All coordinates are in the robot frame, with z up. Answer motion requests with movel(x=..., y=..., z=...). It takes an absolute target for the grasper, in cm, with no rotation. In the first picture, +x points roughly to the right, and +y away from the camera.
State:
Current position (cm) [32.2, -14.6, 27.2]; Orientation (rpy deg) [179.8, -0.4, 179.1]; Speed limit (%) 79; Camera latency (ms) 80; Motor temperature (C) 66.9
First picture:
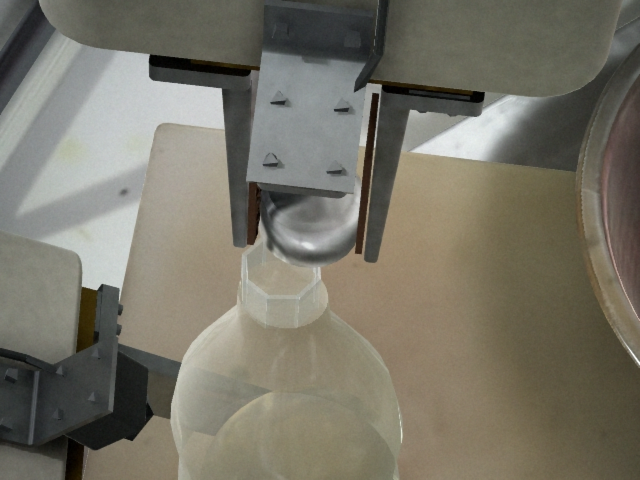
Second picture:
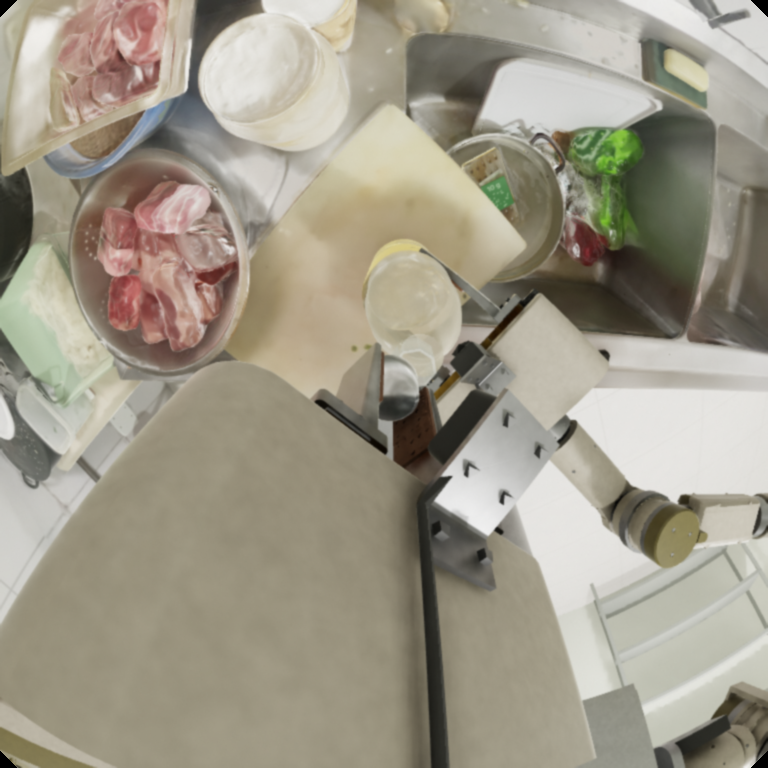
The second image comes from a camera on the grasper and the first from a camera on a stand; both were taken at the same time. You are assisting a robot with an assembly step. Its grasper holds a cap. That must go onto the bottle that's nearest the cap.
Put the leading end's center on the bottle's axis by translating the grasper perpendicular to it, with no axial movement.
movel(x=31.5, y=-15.9, z=27.2)
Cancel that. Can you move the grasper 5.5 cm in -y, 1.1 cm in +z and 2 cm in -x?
movel(x=30.2, y=-20.1, z=28.3)
